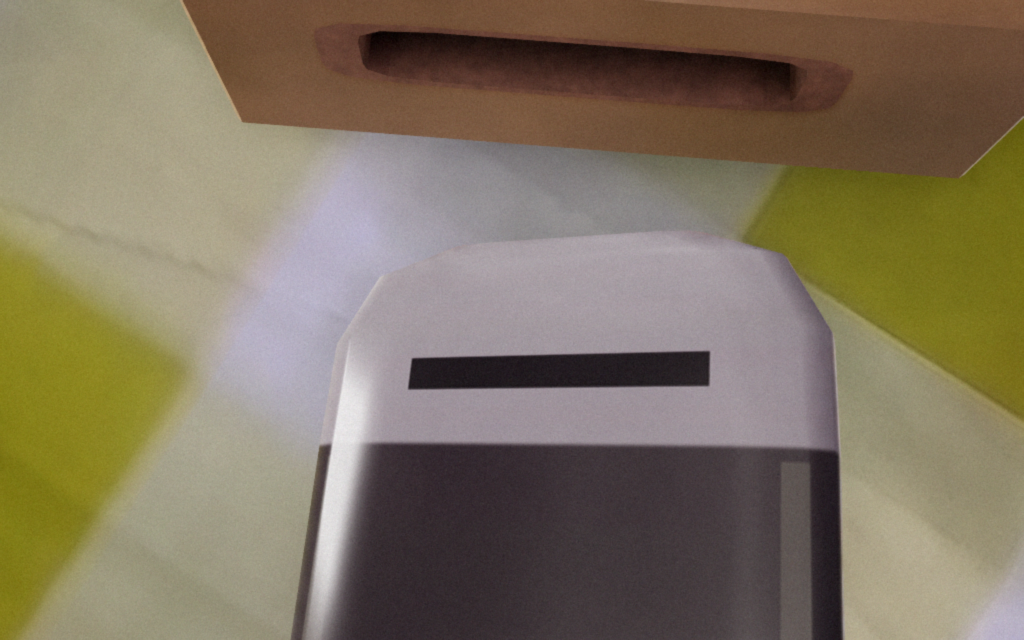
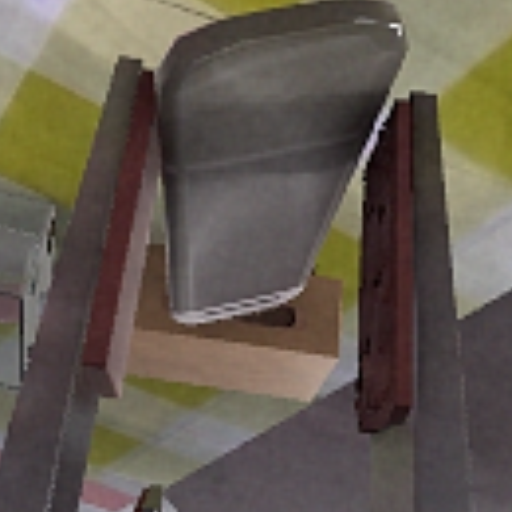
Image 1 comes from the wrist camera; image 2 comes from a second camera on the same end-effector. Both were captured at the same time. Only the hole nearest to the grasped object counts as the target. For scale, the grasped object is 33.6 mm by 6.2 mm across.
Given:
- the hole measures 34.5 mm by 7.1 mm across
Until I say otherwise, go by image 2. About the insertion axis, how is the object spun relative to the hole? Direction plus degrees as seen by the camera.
CCW 21°

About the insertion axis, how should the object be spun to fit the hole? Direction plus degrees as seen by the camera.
CW 21°

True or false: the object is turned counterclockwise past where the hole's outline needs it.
True

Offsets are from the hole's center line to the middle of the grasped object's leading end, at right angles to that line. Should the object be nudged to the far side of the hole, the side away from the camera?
Yes

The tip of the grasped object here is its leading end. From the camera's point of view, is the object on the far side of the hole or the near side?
The near side

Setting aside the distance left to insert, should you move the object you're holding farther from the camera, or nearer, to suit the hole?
Farther
